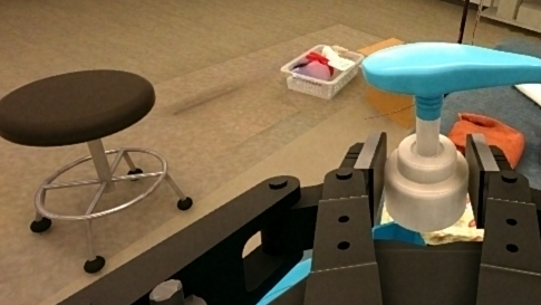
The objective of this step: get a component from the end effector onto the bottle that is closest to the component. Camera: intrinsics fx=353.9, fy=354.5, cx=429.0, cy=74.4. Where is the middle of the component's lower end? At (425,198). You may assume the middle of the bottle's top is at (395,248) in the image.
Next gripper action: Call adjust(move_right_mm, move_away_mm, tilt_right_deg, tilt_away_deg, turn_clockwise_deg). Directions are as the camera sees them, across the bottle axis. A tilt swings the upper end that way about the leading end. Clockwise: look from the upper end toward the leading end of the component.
adjust(-9.1, -9.3, 7, 0, 0)
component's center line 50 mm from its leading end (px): (429,97)
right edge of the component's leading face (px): (466,202)
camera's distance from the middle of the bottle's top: 17.4 cm
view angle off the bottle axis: 37 deg
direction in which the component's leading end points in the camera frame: [-0.03, 0.90, 0.43]
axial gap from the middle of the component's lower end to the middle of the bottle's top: 23 mm
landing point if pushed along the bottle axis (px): (418,234)
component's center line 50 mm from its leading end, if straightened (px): (445,100)
